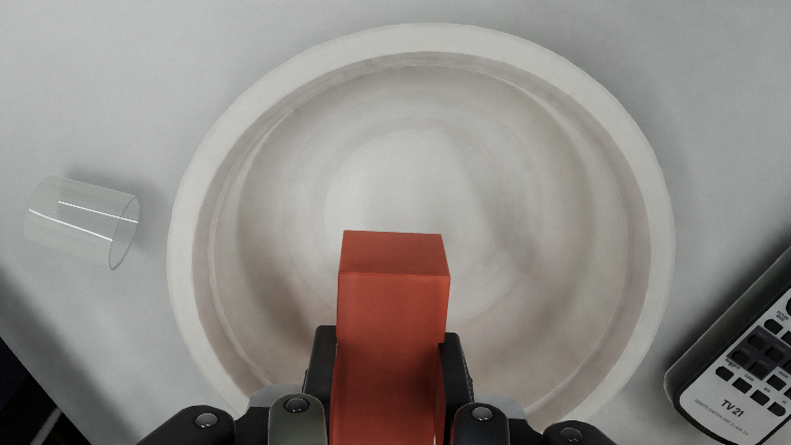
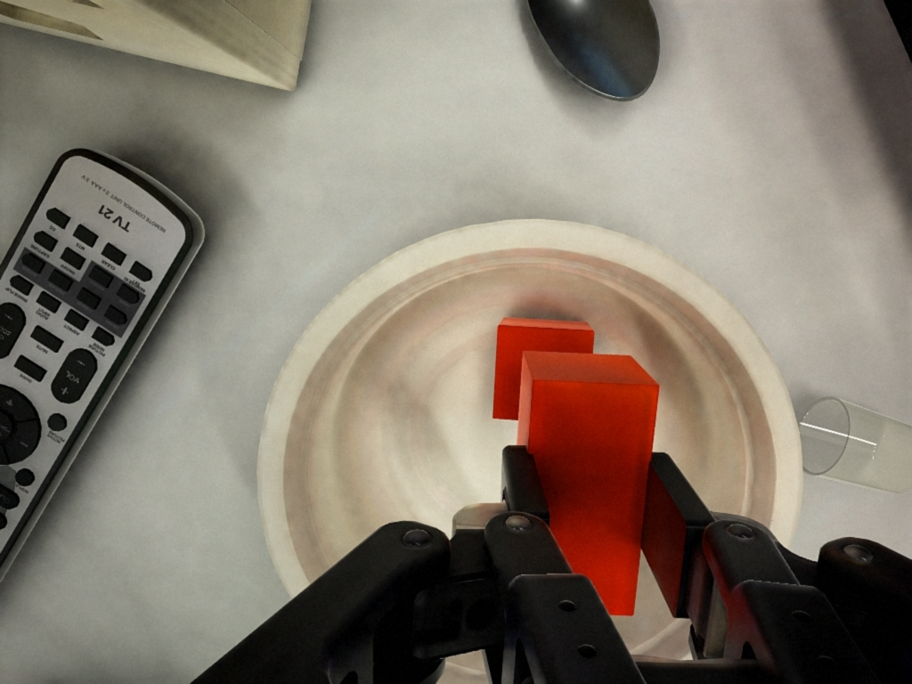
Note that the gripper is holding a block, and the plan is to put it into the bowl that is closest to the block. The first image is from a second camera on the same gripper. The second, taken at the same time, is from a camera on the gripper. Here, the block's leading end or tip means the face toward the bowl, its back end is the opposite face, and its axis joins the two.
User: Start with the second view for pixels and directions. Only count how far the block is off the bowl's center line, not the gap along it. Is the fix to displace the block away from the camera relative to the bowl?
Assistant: Yes

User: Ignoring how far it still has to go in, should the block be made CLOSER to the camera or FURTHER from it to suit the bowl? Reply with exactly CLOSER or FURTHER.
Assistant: FURTHER
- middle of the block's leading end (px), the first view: [386, 320]
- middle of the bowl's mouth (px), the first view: [424, 284]
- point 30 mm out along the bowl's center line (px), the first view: [432, 336]
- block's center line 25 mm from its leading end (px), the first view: [387, 365]
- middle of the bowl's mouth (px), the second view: [526, 495]
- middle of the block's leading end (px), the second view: [567, 457]
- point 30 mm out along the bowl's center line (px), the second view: [534, 548]
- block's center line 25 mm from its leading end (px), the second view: [582, 496]
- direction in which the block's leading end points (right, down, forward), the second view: [0.01, -0.22, 0.98]
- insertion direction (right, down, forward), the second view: [0.03, -0.20, 0.98]
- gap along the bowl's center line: 1.0 mm
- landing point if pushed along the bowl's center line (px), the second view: [567, 455]
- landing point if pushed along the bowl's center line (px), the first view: [386, 318]
